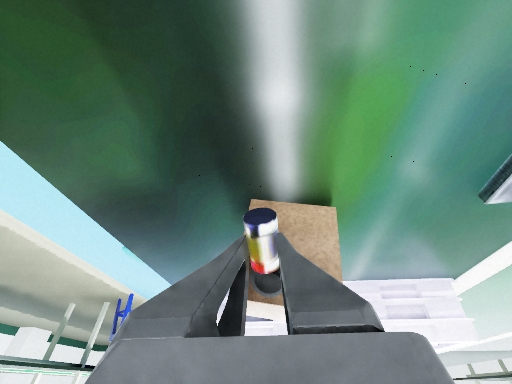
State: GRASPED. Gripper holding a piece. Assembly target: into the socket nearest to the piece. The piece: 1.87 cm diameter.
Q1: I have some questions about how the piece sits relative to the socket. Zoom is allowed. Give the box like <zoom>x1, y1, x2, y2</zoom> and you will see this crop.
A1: <zoom>210, 170, 340, 300</zoom>
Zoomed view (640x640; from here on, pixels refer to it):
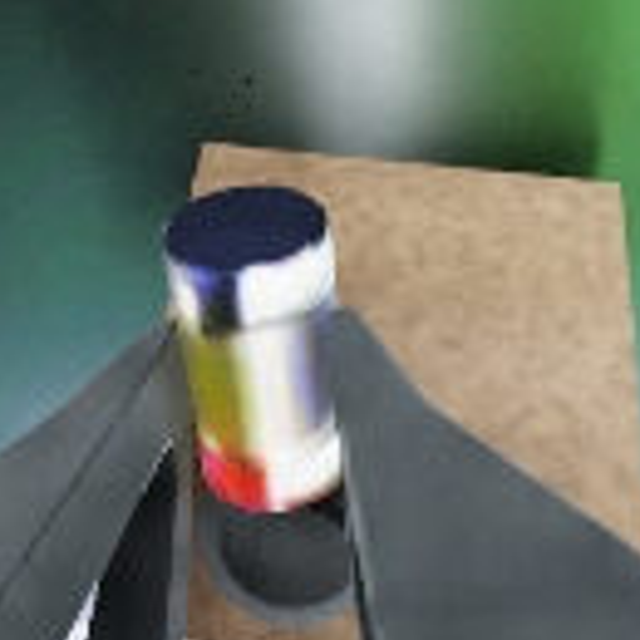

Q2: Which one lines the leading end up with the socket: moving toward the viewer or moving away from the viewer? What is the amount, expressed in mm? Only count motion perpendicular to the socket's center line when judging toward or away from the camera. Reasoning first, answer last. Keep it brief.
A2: Leading end at [277, 456], socket at [292, 527]
Gap along the axis ≈ 7.9 mm
Pushed straight in, it lands at [277, 482]
Its miss has a component of 44.0 px away from the viewer
Scale that way ≈ 7.73 px/mm
Offset = 44.0 / 7.73 = 5.7 mm
So: 5.7 mm toward

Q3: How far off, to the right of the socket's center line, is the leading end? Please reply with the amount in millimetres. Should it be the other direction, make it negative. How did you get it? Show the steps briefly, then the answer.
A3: Leading end at [277, 456], socket at [292, 527]
Gap along the axis ≈ 7.9 mm
Pushed straight in, it lands at [277, 482]
Its miss has a component of 14.8 px to the left
Scale that way ≈ 7.84 px/mm
Offset = 14.8 / 7.84 = 1.9 mm
So: -1.9

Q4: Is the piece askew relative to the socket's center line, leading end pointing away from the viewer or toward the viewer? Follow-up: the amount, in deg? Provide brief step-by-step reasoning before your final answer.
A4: Leading end at [277, 456]
30 mm back along its center line: [247, 253]
If it were straight, that would be at [277, 336]
The difference has a component of 94.7 px away from the viewer
At about 7.99 px/mm, that's 94.7 / 7.99 = 11.9 mm
Its rear end leans asin(11.9 / 30) = 23° that way, so its leading end points toward the viewer
So: 23° toward

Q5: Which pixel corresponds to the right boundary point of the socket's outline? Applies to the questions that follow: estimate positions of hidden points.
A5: [370, 529]

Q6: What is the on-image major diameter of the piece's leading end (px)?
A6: 152

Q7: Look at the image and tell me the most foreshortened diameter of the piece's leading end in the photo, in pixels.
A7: 107
